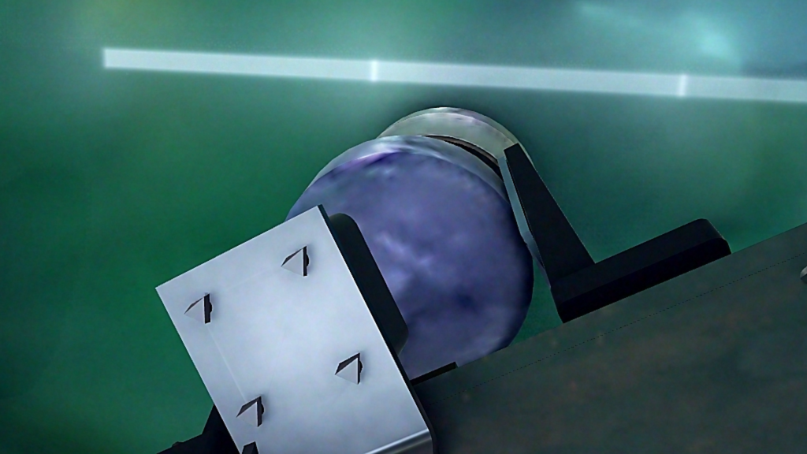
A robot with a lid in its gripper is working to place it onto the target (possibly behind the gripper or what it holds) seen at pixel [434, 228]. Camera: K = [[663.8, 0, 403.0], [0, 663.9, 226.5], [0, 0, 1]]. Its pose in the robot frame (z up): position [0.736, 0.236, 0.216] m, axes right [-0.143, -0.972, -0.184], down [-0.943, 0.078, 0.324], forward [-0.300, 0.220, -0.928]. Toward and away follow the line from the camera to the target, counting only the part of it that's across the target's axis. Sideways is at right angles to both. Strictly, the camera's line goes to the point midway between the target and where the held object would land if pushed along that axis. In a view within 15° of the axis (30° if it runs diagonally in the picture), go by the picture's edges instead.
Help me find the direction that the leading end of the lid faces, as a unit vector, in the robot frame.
[0.03, 0.10, -0.99]
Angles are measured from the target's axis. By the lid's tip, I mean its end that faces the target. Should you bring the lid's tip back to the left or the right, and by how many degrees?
The right, 6°
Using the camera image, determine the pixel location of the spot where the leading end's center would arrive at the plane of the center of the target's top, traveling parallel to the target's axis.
(421, 224)
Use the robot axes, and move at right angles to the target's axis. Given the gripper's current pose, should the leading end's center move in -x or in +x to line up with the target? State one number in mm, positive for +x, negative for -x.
-1.6
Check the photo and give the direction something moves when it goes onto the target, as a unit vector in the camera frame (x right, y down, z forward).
[0.18, -0.32, 0.93]
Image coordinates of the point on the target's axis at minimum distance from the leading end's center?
(422, 255)
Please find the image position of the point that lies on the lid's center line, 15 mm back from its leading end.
(403, 273)
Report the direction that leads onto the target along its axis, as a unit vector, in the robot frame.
[0.00, 0.00, -1.00]
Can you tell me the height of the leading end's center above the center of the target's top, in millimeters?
21.9
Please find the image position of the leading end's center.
(407, 250)
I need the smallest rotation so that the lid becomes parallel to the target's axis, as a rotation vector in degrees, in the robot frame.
[-6, 2, 0]
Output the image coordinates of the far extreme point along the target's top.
(396, 308)
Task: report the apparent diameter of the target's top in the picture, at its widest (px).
198
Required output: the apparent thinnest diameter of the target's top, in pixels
183
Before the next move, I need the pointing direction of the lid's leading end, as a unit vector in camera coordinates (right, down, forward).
[0.08, -0.34, 0.94]
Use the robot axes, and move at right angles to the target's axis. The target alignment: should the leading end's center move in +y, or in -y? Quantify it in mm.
3.7 mm -y
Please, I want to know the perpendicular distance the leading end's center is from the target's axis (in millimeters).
4.1
